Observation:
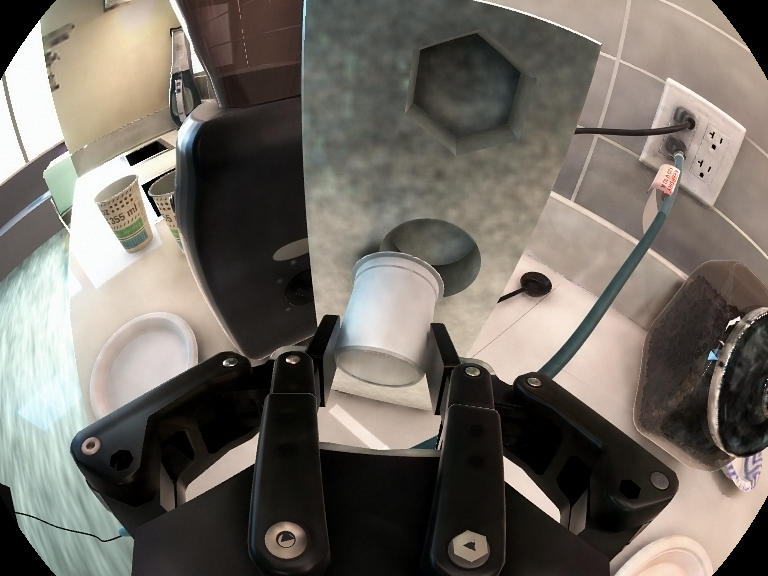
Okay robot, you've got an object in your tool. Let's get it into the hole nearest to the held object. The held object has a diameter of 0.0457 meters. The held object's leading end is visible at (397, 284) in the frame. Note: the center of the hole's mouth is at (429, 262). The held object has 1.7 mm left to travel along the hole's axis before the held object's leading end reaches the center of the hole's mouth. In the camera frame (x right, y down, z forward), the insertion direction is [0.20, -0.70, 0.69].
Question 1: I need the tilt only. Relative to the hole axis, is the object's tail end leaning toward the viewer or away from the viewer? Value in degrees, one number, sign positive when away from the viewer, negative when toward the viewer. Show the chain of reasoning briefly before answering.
Leading end at (397, 284)
30 mm back along its center line: (384, 337)
If it were straight, that would be at (385, 333)
The difference has a component of 4.1 px away from the viewer
At about 1.34 px/mm, that's 4.1 / 1.34 = 3.1 mm
Its tail end leans asin(3.1 / 30) = 6° that way, so its leading end points toward the viewer
=> 6

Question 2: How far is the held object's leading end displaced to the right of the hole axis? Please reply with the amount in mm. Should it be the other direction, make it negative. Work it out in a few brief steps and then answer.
Leading end at (397, 284), hole at (429, 262)
Gap along the axis ≈ 1.7 mm
Pushed straight in, it lands at (397, 281)
Its miss has a component of 27.6 px to the left
Scale that way ≈ 2.13 px/mm
Offset = 27.6 / 2.13 = 13.0 mm
=> -13.0

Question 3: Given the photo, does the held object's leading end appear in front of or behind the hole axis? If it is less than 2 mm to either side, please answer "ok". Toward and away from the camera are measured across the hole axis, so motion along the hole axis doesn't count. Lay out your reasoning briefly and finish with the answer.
Leading end at (397, 284), hole at (429, 262)
Gap along the axis ≈ 1.7 mm
Pushed straight in, it lands at (397, 281)
Its miss has a component of 24.9 px away from the viewer
Scale that way ≈ 1.57 px/mm
Offset = 24.9 / 1.57 = 15.9 mm
=> Behind

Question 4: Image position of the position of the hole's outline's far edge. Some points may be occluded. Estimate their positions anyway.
(421, 296)

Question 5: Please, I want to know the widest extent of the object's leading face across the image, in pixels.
94 px

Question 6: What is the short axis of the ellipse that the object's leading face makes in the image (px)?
59 px

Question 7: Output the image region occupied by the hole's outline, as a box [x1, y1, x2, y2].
[379, 218, 481, 298]

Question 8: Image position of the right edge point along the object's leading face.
(443, 293)

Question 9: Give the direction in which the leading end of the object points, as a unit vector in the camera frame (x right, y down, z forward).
[0.20, -0.77, 0.61]

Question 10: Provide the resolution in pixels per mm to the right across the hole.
2.2
